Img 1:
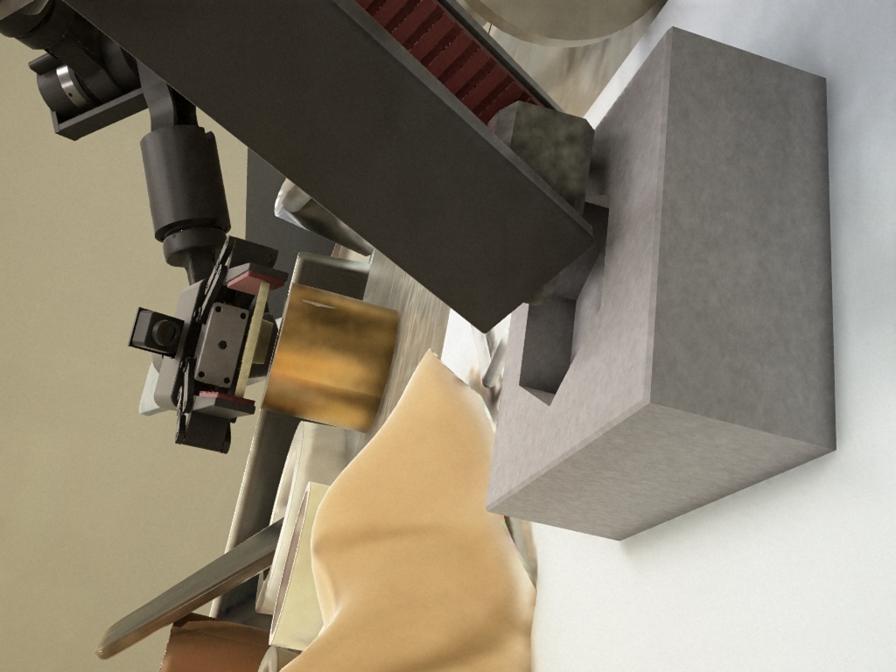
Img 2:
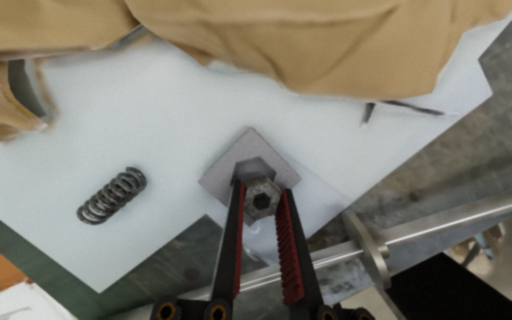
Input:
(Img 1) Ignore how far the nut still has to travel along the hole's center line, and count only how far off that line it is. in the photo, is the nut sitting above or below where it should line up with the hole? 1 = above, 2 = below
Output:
1

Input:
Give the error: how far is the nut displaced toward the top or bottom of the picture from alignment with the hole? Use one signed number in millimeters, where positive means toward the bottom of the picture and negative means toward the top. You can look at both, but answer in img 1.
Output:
-12.7 mm

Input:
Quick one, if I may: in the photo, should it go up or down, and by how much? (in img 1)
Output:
Down, 12.7 mm

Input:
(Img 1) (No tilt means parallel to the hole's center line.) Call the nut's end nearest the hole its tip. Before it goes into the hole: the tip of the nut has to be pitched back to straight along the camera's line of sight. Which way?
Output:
Away from the lens

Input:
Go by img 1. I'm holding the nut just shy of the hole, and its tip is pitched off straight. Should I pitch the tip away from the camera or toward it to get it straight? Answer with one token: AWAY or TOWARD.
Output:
AWAY

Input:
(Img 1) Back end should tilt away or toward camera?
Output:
toward
